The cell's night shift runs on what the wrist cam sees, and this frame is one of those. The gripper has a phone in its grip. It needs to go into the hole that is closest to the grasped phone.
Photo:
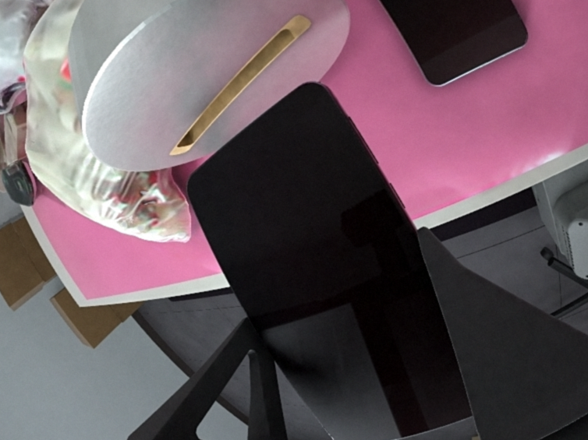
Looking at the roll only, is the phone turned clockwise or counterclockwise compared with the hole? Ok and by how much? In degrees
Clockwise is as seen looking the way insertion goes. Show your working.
Across its leading end, its midline runs from x=191, y=176 to x=312, y=79
Matched to the hole, that would run from x=201, y=175 to x=303, y=75
So it's rolled about 11° clockwise
So: 11 degrees clockwise
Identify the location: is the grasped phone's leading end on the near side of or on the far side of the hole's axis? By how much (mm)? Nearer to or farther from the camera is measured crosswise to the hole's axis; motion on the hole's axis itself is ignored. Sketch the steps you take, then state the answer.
Leading end at x=243, y=132, hole at x=227, y=95
Gap along the axis ≈ 20.3 mm
Pushed straight in, it lands at x=223, y=94
Its miss has a component of 2.6 px to the near side
Scale that way ≈ 1.0 px/mm
Offset = 2.6 / 1.0 = 2.6 mm
So: 2.6 mm to the near side
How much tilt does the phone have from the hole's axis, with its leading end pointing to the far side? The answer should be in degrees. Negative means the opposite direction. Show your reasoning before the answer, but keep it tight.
If it were straight, the phone would be seen about 71° from end-on
It's seen about 65° from end-on
Its tail end leans 71 - 65 = 6° to the near side, so its leading end points to the far side
So: 6
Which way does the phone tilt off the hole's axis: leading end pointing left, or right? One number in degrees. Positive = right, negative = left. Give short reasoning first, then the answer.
Leading end at x=243, y=132
50 mm back along its center line: x=299, y=238
If it were straight, that would be at x=304, y=235
The difference has a component of 6.2 px left
At about 2.53 px/mm, that's 6.2 / 2.53 = 2.5 mm
Its tail end leans asin(2.5 / 50) = 3° that way, so its leading end points right
So: 3
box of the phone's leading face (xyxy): [185, 76, 316, 176]
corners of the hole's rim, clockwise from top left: x=284, y=27, x=299, y=34, x=191, y=145, x=175, y=147
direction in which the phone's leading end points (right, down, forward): [-0.49, -0.85, 0.18]
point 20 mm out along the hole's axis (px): x=247, y=131
